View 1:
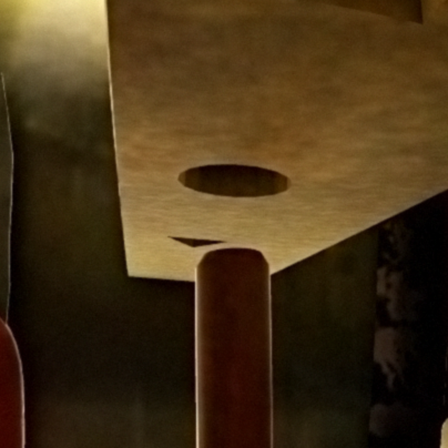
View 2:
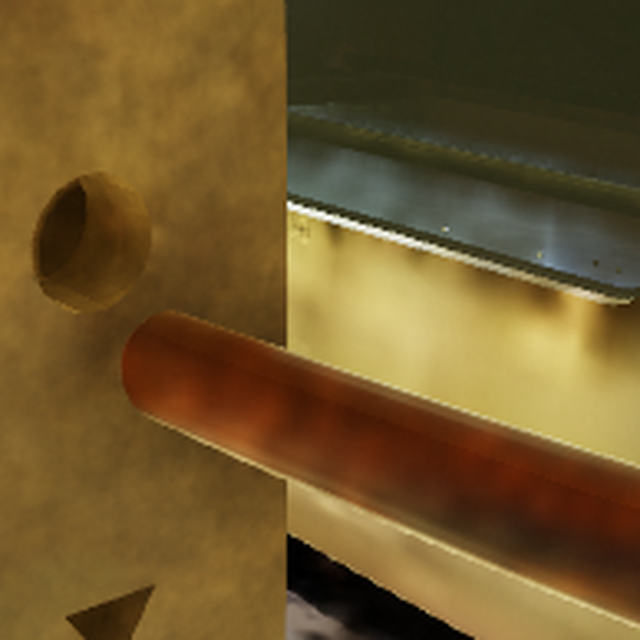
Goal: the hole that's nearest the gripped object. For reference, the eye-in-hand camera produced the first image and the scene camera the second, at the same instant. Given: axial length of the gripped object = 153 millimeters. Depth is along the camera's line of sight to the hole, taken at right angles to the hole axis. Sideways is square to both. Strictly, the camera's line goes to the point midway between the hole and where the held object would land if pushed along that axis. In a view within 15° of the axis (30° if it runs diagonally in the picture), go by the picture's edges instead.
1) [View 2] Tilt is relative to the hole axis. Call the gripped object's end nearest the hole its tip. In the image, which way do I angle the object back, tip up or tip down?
Tip up
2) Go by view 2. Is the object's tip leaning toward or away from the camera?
It's leaning toward the camera.
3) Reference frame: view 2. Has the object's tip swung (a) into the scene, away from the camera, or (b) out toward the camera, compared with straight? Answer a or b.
b
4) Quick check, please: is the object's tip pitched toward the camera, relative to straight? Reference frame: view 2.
Yes
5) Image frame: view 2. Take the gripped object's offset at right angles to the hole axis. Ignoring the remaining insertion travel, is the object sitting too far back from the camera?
Yes.
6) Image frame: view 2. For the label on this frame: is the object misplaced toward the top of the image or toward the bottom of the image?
Bottom
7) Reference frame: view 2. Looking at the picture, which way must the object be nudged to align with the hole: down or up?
Up
